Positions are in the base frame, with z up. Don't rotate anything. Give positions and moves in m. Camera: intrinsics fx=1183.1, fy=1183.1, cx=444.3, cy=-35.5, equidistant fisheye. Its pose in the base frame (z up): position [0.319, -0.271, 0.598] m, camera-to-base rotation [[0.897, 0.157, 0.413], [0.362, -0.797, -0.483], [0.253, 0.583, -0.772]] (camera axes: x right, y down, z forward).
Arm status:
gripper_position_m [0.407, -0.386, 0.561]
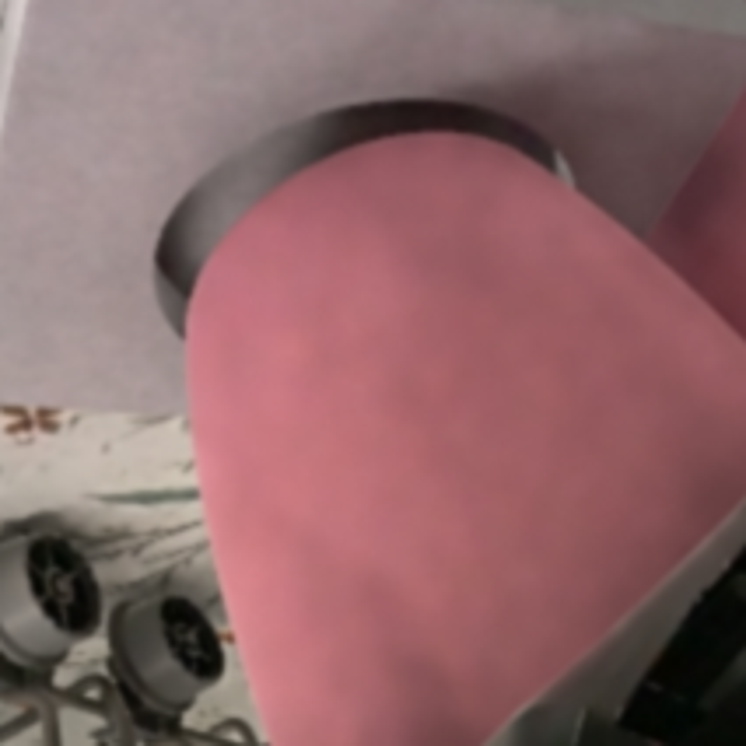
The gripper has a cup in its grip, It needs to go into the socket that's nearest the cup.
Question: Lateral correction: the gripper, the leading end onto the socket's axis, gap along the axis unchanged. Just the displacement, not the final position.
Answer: [0.001, -0.001, 0.000]
